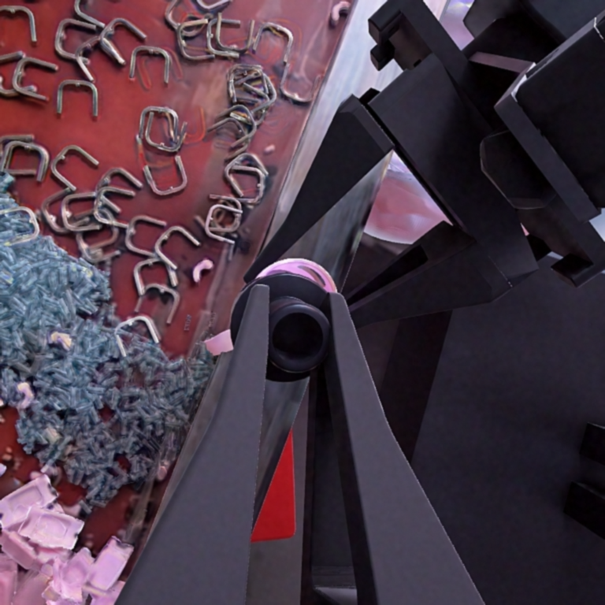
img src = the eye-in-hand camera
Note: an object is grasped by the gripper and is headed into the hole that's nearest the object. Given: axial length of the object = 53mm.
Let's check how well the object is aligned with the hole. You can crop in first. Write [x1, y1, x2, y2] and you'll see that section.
[160, 190, 370, 400]
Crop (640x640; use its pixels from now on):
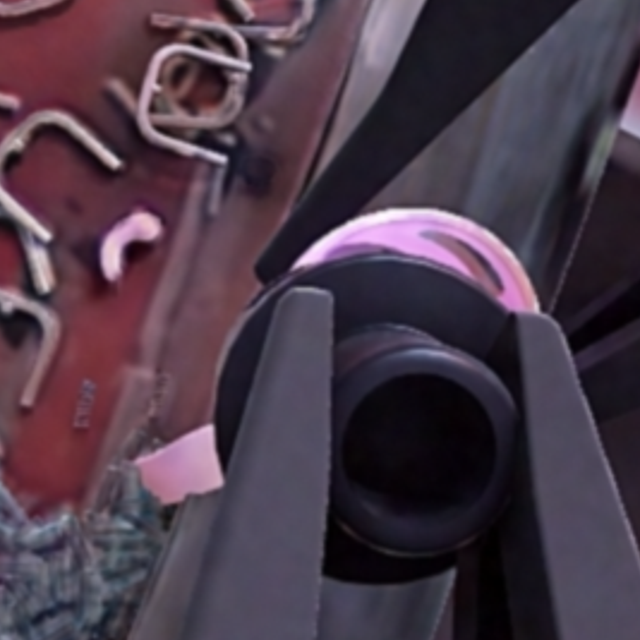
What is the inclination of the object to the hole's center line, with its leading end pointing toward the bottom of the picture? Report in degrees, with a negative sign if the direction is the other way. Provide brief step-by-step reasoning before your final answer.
Leading end at (349, 392)
50 mm back along its center line: (414, 446)
If it were straight, that would be at (416, 434)
The difference has a component of 12.2 px toward the bottom of the picture
At about 14.57 px/mm, that's 12.2 / 14.57 = 0.8 mm
Its tail end leans asin(0.8 / 50) = 1° that way, so its leading end points toward the top of the picture
=> -1
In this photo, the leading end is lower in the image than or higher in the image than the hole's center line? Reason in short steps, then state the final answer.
Leading end at (349, 392), hole at (412, 342)
Gap along the axis ≈ 18.5 mm
Pushed straight in, it lands at (335, 382)
Its miss has a component of 39.7 px toward the bottom of the picture
Scale that way ≈ 8.77 px/mm
Offset = 39.7 / 8.77 = 4.5 mm
=> lower
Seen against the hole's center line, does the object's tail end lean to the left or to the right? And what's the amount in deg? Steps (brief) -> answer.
Leading end at (349, 392)
50 mm back along its center line: (414, 446)
If it were straight, that would be at (416, 434)
The difference has a component of 1.9 px to the left
At about 14.47 px/mm, that's 1.9 / 14.47 = 0.1 mm
Its tail end leans asin(0.1 / 50) = 0° that way
=> 0 degrees
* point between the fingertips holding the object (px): (408, 331)
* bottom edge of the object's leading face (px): (349, 526)
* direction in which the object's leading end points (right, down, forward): [-0.14, -0.04, 0.99]
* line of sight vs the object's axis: 7 degrees
